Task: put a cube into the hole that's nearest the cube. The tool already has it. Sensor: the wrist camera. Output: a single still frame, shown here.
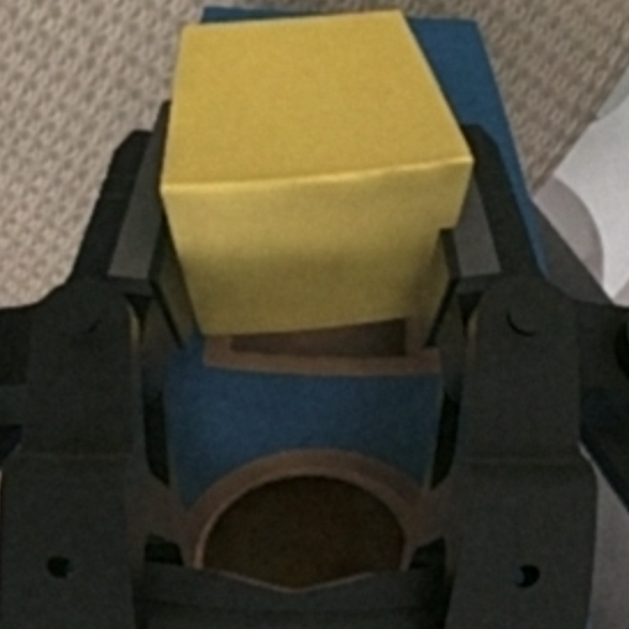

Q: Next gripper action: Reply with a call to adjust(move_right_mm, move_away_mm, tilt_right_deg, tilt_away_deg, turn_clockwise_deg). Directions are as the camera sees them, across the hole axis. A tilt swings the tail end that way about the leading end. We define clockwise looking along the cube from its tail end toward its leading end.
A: adjust(5.3, 2.3, 5, -7, 8)
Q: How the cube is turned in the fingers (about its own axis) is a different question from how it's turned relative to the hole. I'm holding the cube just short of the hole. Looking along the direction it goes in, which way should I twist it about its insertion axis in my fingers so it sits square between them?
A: Clockwise
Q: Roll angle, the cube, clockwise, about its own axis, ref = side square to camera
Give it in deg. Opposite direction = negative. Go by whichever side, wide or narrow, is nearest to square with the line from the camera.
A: -6
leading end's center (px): (306, 242)
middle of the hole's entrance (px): (329, 272)
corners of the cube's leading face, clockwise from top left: (206, 176), (385, 162), (430, 314), (200, 336)
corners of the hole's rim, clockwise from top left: (245, 192), (413, 199), (425, 356), (224, 350)
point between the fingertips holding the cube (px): (305, 161)
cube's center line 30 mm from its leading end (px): (305, 117)
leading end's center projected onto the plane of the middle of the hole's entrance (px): (300, 277)
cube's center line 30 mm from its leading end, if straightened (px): (320, 138)
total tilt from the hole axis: 9°
